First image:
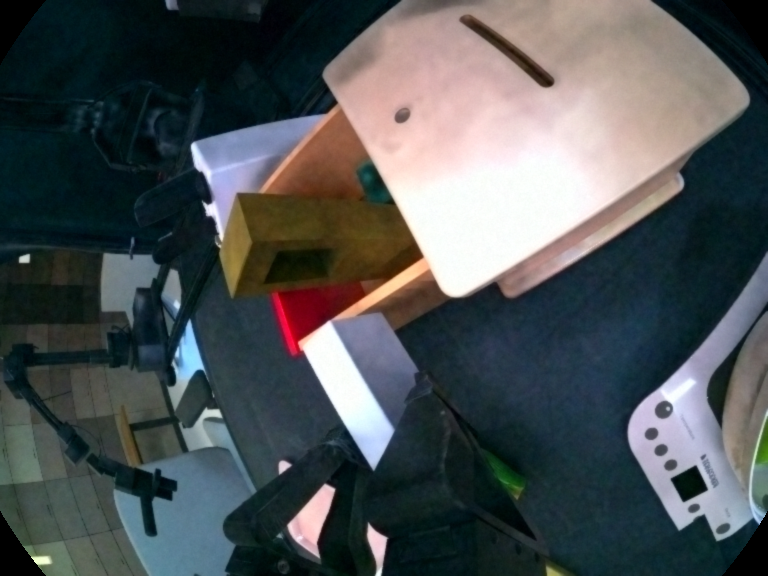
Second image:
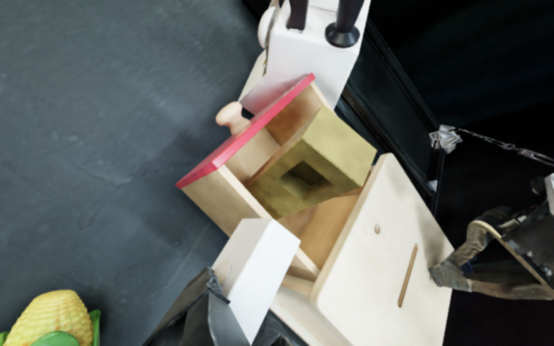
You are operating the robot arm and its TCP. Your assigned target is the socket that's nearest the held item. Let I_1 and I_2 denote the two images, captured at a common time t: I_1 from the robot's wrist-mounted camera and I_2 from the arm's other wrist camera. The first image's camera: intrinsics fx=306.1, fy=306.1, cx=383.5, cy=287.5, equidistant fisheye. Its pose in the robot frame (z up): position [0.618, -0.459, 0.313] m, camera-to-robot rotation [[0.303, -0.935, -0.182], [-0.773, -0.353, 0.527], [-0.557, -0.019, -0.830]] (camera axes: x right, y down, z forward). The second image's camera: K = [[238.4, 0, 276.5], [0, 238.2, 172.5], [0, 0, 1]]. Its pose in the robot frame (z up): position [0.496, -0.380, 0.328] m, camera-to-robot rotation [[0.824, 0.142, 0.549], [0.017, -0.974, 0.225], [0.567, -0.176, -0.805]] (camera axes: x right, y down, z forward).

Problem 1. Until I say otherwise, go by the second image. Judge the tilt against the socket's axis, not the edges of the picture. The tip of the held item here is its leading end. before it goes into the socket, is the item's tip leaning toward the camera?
yes

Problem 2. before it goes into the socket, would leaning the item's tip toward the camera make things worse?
yes

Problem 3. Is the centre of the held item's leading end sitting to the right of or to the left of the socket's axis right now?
left

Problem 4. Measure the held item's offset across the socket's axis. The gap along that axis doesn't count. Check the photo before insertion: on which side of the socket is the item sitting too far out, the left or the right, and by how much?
The left, 3.3 mm

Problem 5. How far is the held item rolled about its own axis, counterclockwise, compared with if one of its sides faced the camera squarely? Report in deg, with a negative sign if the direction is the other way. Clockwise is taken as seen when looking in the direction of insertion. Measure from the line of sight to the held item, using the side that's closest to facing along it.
-27

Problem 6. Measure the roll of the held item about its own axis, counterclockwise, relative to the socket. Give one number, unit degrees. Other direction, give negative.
-12

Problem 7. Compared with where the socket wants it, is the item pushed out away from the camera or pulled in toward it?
Pushed out

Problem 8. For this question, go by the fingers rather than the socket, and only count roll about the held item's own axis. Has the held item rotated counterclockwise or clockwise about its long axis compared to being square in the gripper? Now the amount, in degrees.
counterclockwise, 9°
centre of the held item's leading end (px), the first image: [343, 328]
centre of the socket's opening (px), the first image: [307, 265]
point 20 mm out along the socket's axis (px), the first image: [324, 300]
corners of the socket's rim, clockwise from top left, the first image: [278, 250], [351, 247], [330, 276], [262, 284]
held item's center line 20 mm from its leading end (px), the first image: [366, 366]
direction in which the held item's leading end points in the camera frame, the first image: [-0.52, -0.79, 0.32]
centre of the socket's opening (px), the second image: [302, 183]
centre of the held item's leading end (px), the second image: [269, 228]
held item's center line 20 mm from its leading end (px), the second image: [251, 260]
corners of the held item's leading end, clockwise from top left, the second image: [242, 217], [273, 217], [302, 240], [267, 236]
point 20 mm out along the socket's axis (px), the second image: [287, 209]
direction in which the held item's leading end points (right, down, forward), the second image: [0.47, -0.76, 0.45]
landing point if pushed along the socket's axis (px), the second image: [295, 183]
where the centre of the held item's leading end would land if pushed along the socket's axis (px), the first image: [314, 267]

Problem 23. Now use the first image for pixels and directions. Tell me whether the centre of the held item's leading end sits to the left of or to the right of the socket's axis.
right
